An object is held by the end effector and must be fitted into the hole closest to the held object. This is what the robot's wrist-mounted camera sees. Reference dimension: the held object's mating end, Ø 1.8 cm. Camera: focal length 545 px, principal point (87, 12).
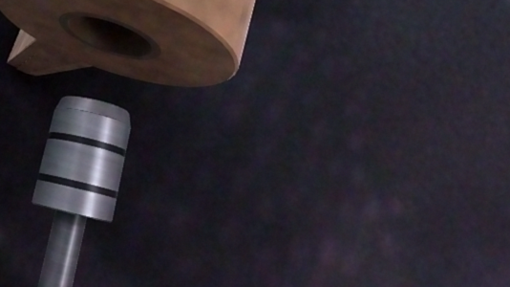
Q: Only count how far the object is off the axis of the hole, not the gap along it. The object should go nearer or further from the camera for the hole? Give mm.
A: Nearer, 5.1 mm.
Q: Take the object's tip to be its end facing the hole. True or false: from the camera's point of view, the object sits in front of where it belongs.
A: False
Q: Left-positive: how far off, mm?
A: -2.1 mm
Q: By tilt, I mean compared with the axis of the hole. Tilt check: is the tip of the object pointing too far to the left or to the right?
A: left
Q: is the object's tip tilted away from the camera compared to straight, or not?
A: no
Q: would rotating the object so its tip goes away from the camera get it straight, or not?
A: yes
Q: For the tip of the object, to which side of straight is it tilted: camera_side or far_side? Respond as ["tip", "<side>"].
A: ["tip", "camera_side"]
